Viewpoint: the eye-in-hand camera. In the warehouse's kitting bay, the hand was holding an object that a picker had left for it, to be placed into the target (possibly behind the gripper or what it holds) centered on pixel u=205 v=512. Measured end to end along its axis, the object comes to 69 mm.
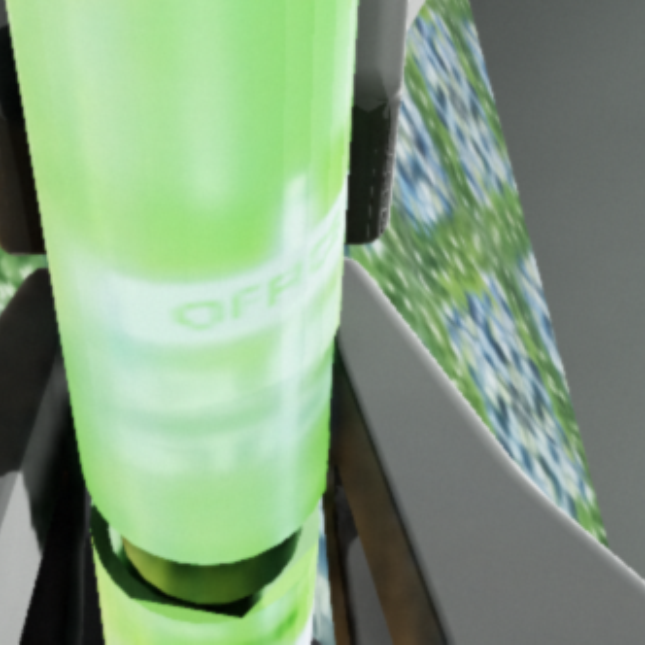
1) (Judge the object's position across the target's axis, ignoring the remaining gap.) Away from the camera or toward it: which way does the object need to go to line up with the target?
away
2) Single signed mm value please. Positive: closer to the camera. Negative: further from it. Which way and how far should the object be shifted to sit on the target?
-1.8
